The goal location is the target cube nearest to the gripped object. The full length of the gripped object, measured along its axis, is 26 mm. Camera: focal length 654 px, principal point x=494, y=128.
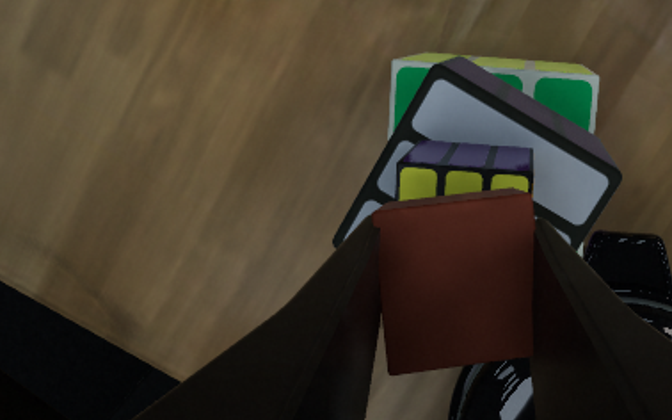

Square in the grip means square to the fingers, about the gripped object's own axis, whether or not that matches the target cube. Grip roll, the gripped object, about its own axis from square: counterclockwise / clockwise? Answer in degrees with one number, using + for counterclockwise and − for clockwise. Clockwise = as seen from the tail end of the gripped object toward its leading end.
8.4
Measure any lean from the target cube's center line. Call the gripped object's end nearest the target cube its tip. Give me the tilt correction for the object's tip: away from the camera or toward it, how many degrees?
Toward the camera, 13.5°
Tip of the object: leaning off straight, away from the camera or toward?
Away
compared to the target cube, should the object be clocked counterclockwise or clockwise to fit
clockwise
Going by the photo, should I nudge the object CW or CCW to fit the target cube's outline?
Nudge it 10.0° CW.
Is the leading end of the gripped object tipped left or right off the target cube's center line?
Left
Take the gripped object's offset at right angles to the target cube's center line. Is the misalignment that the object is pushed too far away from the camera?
Yes
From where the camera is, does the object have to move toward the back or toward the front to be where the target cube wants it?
front
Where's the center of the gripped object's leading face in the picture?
x=457, y=259
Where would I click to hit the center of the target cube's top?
x=461, y=233
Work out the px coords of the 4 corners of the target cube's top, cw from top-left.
x=395, y=161, x=534, y=171, x=524, y=304, x=390, y=293
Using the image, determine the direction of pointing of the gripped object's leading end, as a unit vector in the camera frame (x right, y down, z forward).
[-0.08, 0.06, 1.00]
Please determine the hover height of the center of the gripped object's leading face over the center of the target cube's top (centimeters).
0.92
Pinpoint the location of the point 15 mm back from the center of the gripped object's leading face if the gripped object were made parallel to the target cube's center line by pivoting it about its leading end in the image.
x=447, y=290
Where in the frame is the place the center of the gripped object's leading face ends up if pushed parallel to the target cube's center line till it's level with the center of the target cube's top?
x=462, y=244
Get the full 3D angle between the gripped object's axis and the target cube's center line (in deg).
14.0
